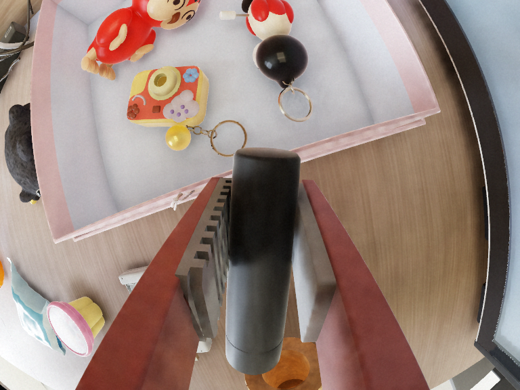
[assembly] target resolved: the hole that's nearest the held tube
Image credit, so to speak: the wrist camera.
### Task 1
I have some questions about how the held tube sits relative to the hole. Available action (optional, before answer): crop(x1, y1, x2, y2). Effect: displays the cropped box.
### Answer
crop(130, 140, 380, 390)
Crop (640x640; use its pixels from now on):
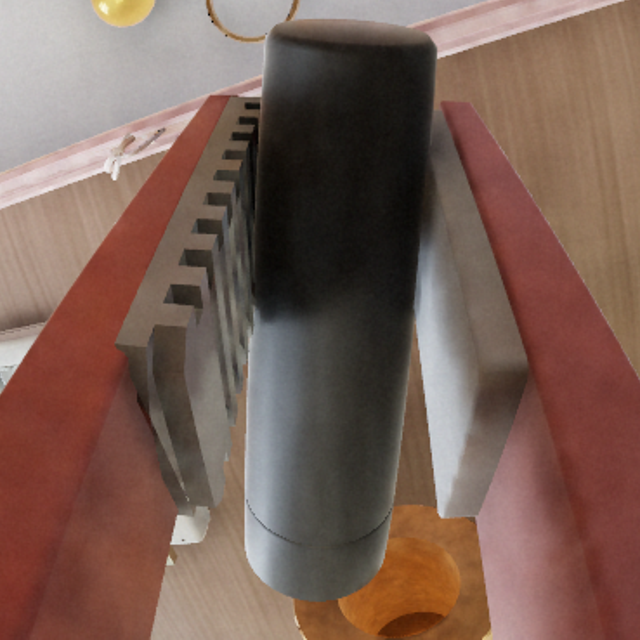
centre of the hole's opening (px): [398, 585]
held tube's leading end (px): [315, 546]
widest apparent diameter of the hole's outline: 124 px
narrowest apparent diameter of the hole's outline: 99 px
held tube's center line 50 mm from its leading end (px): [332, 320]
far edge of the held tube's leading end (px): [300, 494]
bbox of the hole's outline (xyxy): [337, 537, 460, 637]
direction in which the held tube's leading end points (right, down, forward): [-0.06, 0.94, 0.33]
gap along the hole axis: 22.5 mm
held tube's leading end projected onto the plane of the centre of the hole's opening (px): [341, 601]
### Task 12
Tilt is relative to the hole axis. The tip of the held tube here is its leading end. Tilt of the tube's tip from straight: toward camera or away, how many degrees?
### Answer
Away, 4.7°
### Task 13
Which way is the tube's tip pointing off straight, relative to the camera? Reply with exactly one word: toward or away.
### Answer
away
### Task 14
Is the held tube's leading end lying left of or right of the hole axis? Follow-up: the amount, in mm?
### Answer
left, 11.5 mm
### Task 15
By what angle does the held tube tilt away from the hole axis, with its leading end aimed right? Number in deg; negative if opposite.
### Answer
-14.3
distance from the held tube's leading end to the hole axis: 11.5 mm
